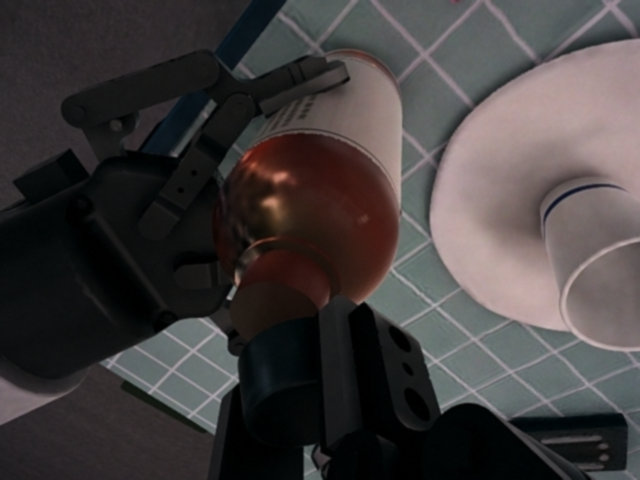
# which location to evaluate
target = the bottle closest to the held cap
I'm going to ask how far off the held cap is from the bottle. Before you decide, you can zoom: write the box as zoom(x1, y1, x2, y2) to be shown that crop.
zoom(140, 150, 430, 440)
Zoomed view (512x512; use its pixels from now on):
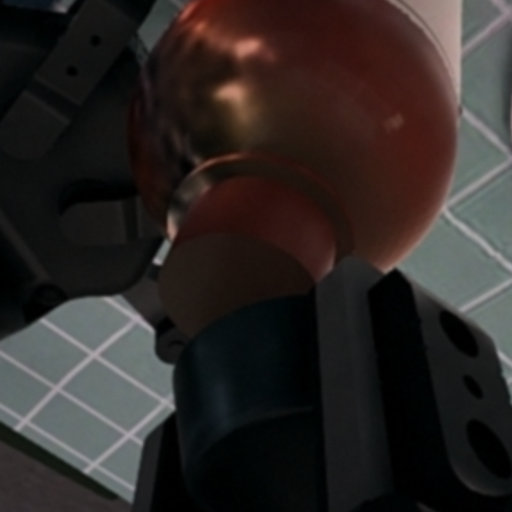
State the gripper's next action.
Swing the held cap's rear end 22 deg to the left and 3 deg toward the viewer, pivoting on its leading end. Shift the held cap 0.008 m to the left and 0.002 m toward the viewer. Then slide it straight on.
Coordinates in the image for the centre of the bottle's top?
[239, 299]
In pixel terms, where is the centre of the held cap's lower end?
[280, 364]
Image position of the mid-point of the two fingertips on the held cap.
[297, 410]
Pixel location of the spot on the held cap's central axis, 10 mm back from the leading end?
[294, 426]
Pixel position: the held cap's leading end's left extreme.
[172, 368]
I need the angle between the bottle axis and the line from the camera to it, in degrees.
45
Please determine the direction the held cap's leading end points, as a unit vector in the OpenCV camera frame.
[-0.21, -0.64, 0.74]
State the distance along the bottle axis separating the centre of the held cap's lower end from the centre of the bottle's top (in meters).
0.008
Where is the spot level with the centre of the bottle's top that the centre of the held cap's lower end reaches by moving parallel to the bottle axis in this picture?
[290, 327]
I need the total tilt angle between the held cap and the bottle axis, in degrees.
23
